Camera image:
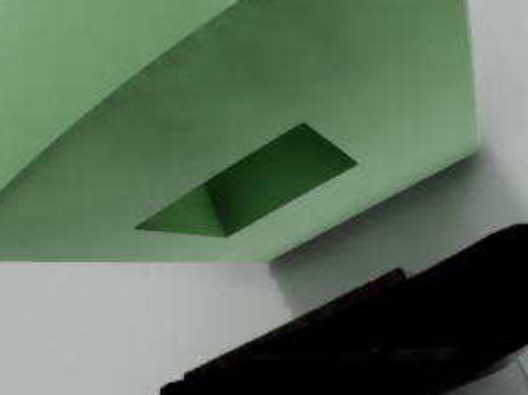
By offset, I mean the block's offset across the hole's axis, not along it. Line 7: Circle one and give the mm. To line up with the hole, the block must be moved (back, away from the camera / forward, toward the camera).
Back, away from the camera, 8.7 mm

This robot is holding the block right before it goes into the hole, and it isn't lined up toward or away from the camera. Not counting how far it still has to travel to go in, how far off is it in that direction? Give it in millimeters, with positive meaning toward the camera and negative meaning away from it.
+8.7 mm
